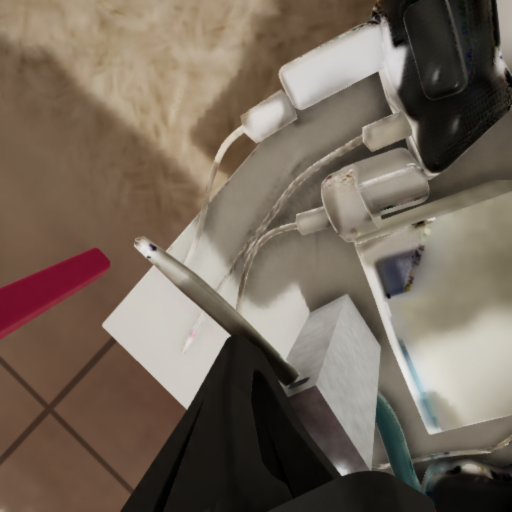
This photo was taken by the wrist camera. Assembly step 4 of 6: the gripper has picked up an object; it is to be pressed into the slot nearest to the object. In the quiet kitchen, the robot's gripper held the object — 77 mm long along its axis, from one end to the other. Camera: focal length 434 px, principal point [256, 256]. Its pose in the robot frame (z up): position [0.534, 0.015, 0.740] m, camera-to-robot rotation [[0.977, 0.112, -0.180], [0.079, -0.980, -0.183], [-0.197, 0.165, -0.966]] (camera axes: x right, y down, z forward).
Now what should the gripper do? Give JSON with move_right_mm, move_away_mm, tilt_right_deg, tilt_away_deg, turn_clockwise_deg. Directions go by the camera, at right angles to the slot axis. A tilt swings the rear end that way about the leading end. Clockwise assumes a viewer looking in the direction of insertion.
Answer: {"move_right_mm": 1.0, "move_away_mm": -4.2, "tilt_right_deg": 15, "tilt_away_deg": 0, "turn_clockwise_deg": 0}
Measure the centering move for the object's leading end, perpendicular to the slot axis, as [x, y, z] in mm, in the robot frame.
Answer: [1.9, 1.4, 3.6]
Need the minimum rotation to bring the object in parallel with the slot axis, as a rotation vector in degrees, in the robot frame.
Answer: [-4, -3, -14]
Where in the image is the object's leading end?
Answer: [294, 381]
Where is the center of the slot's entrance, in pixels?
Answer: [298, 383]
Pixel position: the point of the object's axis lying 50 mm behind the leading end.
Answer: [192, 288]
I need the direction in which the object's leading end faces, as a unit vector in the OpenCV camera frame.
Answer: [0.73, 0.68, 0.05]
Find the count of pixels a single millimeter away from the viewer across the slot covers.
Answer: 0.9
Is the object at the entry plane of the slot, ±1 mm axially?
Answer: Yes
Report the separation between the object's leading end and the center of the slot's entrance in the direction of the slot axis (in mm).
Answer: 0.1 mm
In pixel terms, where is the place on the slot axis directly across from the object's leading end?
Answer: [298, 383]
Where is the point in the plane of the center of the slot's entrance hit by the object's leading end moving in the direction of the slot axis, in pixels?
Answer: [294, 381]
